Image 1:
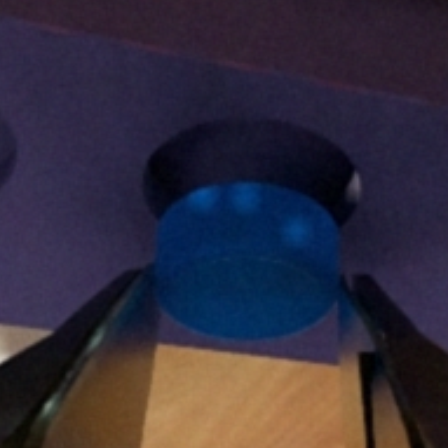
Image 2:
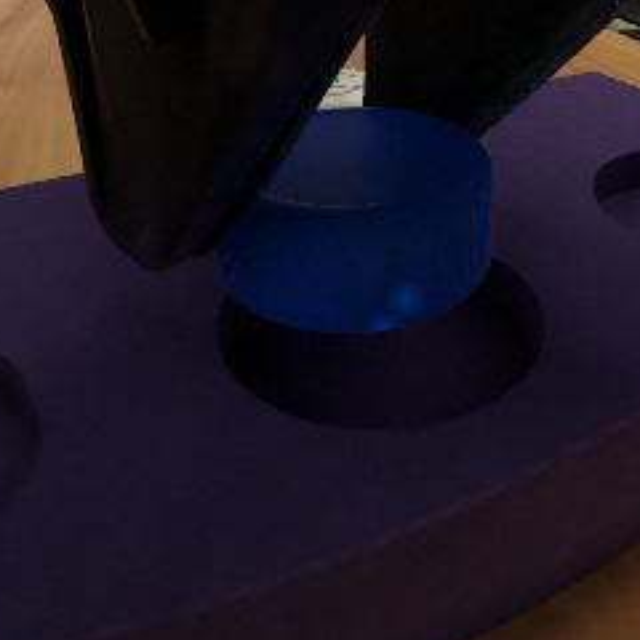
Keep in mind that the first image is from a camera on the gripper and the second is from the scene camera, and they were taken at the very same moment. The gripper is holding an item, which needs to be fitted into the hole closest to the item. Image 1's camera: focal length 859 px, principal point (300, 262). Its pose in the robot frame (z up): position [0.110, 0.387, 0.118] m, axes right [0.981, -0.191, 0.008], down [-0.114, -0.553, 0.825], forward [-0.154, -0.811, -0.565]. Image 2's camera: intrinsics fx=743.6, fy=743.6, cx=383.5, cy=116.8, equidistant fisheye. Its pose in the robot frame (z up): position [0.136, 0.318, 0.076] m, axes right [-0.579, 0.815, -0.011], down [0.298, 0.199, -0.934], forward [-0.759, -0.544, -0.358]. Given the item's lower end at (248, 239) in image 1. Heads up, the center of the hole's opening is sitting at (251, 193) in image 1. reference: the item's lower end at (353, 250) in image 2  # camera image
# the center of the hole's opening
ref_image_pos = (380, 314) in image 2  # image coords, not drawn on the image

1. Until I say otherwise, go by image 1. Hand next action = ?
Shift the item 4.9 mm closer to the camera. Then guide it straight in.
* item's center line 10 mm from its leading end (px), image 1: (247, 289)
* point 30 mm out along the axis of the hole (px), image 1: (246, 351)
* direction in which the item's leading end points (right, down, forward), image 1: [-0.02, -0.83, 0.56]
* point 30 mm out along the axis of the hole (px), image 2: (376, 49)
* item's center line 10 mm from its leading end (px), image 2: (349, 169)
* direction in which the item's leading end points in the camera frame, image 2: [0.02, 0.93, 0.36]
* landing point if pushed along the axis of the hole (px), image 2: (355, 294)
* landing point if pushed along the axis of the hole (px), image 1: (249, 211)

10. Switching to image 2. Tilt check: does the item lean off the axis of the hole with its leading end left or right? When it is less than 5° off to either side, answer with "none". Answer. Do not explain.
none
